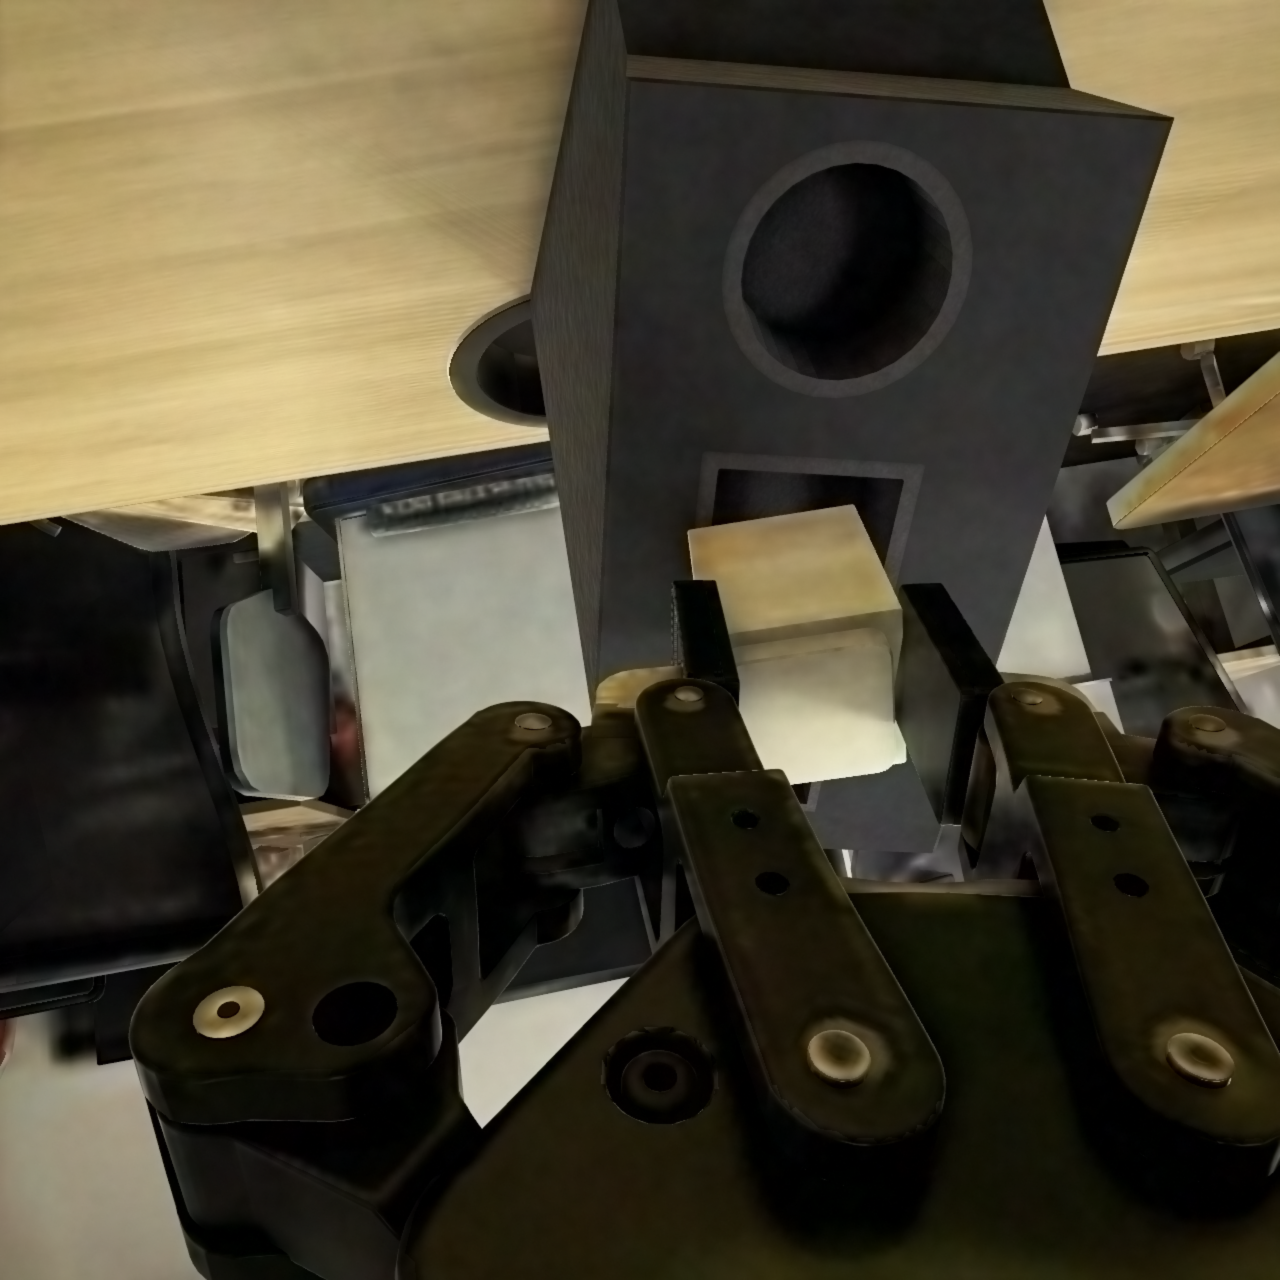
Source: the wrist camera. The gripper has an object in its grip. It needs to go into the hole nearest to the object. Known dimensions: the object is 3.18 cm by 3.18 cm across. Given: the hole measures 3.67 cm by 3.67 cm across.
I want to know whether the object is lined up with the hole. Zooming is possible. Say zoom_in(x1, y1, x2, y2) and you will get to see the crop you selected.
zoom_in(580, 400, 980, 800)
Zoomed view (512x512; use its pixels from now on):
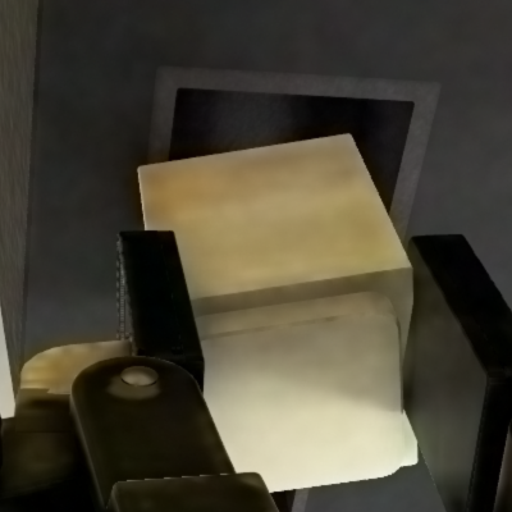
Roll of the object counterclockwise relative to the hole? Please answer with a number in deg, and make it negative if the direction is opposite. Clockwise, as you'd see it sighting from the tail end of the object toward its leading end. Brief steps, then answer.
Across its leading end, its midline runs from (151, 256) to (356, 225)
Matched to the hole, that would run from (150, 235) to (354, 245)
So it's rolled about 13° counterclockwise
Answer: +13
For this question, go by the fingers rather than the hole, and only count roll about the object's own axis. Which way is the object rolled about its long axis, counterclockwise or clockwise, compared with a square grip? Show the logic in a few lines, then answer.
Across its leading end, its midline runs from (151, 256) to (356, 225)
Square in the fingers, that would run from (150, 241) to (355, 240)
So it's rolled about 10° counterclockwise
Answer: Counterclockwise
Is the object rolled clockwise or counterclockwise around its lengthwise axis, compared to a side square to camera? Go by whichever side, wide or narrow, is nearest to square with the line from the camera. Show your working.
Across its leading end, its midline runs from (151, 256) to (356, 225)
Square to the camera, that would run from (153, 267) to (354, 213)
So it's rolled about 8° clockwise
Answer: Clockwise
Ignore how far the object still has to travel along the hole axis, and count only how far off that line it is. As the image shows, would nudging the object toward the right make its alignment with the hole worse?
No
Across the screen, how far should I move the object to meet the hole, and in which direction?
5.4 mm to the right
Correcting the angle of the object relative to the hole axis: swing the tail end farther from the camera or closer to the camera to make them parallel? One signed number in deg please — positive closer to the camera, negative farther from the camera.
-1
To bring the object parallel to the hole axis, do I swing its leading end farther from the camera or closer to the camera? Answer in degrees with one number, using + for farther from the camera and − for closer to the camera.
-1
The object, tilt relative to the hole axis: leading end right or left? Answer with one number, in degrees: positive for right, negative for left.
-1
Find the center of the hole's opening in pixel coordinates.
(278, 199)
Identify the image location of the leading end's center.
(253, 240)
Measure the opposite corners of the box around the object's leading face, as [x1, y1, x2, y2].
[137, 132, 360, 339]
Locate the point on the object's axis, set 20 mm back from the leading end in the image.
(271, 311)
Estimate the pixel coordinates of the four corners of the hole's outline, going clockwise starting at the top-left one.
(176, 87), (415, 101), (369, 300), (152, 289)
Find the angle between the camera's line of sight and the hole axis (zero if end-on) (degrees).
31
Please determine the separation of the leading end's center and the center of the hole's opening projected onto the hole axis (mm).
10.0
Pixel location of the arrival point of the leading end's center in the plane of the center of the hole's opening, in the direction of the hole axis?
(245, 208)
